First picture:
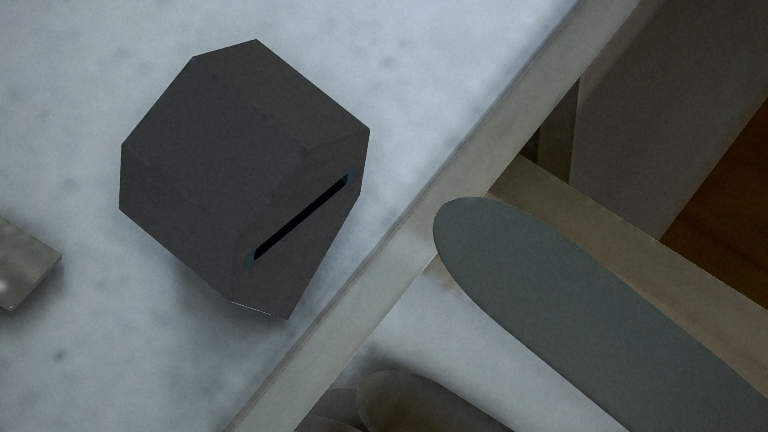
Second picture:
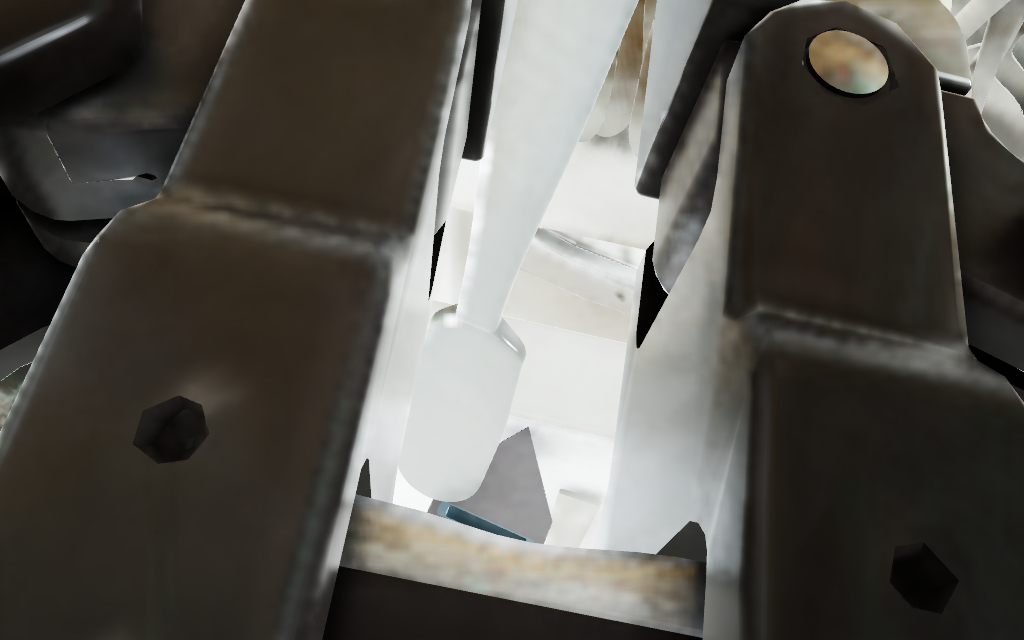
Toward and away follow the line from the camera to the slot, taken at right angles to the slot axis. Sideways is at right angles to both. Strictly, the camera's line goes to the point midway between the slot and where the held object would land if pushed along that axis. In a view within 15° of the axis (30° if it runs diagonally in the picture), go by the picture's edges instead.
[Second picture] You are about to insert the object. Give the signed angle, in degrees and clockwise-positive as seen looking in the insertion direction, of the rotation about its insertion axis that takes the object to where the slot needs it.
+2°
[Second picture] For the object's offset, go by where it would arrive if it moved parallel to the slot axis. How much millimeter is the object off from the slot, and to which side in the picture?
18.5 mm to the left
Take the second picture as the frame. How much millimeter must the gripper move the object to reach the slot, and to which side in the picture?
18.5 mm to the right
